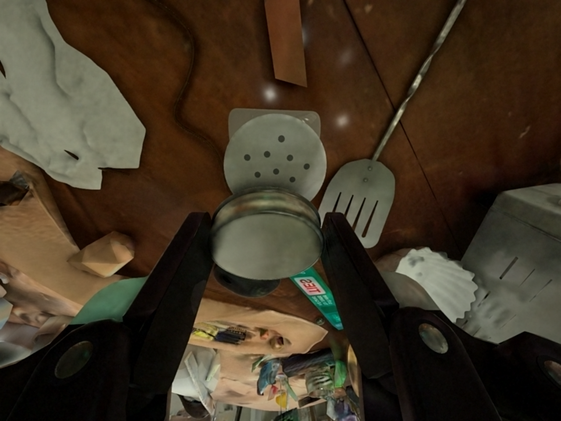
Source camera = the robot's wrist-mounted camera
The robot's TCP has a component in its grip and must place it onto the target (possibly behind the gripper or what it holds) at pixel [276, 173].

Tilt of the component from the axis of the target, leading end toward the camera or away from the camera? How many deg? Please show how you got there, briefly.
If it were straight, the component would be seen about 37° from end-on
It's seen about 48° from end-on
Its rear end leans 48 - 37 = 11° away from the camera, so its leading end points toward the camera
Answer: Toward, 11°
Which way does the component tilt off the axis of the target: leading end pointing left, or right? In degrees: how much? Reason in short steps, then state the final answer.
Leading end at (267, 230)
10 mm back along its center line: (267, 250)
If it were straight, that would be at (267, 247)
The difference has a component of 0.1 px left
At about 2.7 px/mm, that's 0.1 / 2.7 = 0.0 mm
Its rear end leans asin(0.0 / 10) = 0° that way
Answer: 0°
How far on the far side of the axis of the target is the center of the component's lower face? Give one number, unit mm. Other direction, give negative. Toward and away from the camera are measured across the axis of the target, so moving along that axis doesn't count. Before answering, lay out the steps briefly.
Leading end at (267, 230), target at (276, 173)
Gap along the axis ≈ 5.4 mm
Pushed straight on, it lands at (267, 223)
Its miss has a component of 49.9 px away from the camera
Scale that way ≈ 2.16 px/mm
Offset = 49.9 / 2.16 = 23.1 mm
Answer: +23.1
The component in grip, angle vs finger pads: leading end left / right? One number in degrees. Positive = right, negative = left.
0
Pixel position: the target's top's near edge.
(275, 113)
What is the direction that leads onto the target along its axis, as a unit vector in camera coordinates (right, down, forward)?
[-0.06, -0.51, 0.86]
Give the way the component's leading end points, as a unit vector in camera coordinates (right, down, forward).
[-0.05, -0.66, 0.75]
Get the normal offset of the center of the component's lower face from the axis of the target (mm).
23.4 mm
